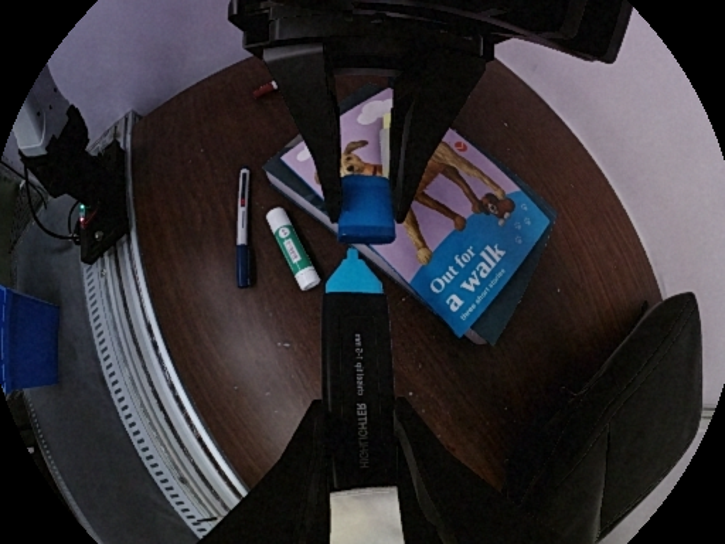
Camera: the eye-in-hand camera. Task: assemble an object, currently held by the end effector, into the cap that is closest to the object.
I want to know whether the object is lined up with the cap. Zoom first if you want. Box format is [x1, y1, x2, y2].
[290, 180, 440, 330]
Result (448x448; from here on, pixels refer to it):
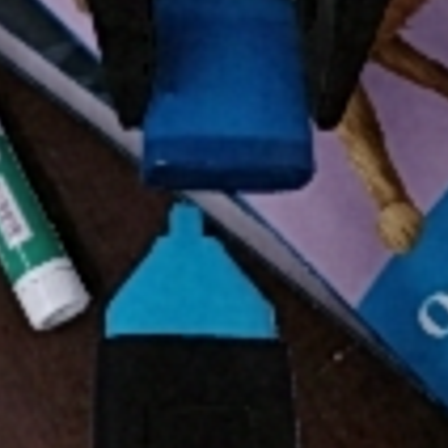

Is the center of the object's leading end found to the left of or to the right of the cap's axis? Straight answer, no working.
Left

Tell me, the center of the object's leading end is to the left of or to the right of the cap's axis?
Left

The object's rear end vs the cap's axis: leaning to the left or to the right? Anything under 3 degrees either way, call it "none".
none

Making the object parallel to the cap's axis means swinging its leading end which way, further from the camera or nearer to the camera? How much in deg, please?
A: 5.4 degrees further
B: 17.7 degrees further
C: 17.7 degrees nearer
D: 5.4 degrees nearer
C

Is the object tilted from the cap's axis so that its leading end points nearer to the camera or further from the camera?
Further

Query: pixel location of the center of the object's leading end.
[186, 204]

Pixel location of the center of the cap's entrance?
[228, 178]

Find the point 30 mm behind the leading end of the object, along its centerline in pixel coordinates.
[192, 386]

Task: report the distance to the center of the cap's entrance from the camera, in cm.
12.1 cm

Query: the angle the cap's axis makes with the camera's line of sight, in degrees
70.7 degrees

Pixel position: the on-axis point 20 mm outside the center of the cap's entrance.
[233, 305]

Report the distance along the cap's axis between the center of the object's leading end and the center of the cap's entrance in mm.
4.0 mm

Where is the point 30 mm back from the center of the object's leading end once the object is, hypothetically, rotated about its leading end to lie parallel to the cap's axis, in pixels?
[191, 401]

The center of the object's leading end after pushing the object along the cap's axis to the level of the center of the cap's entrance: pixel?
[185, 180]
